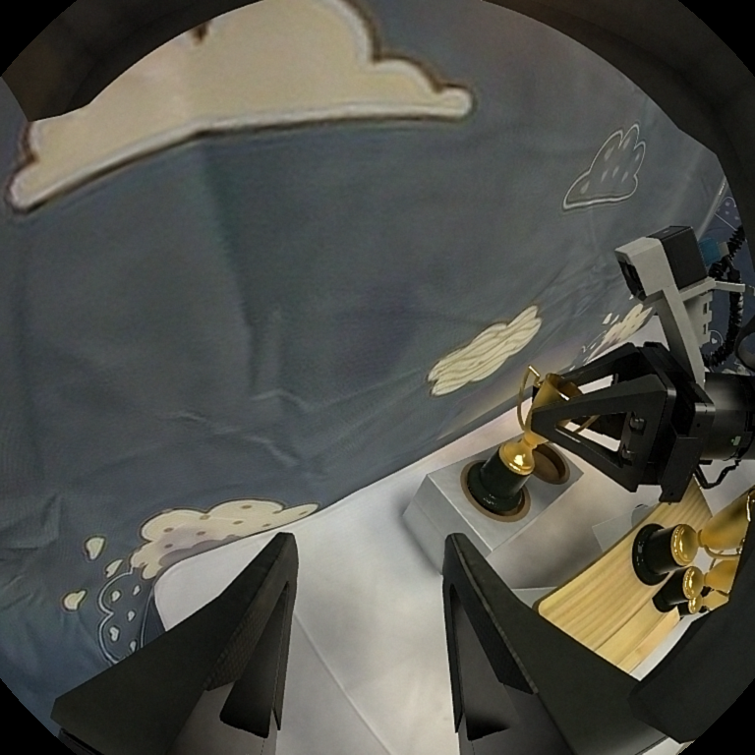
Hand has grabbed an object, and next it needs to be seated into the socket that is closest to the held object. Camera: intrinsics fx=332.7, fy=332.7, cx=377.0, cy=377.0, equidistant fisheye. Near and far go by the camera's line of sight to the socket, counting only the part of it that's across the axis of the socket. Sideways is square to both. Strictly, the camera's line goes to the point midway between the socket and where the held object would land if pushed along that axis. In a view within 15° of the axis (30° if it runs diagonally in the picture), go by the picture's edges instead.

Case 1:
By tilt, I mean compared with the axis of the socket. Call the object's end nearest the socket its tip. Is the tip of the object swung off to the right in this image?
No.

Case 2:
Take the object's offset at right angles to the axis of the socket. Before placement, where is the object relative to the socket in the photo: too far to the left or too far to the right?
It's too far to the left.

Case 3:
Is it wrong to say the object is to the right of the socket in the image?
Yes

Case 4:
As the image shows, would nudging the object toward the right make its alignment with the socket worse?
No

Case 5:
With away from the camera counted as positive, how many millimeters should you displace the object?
3 mm

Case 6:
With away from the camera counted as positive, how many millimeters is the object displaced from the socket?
-3 mm
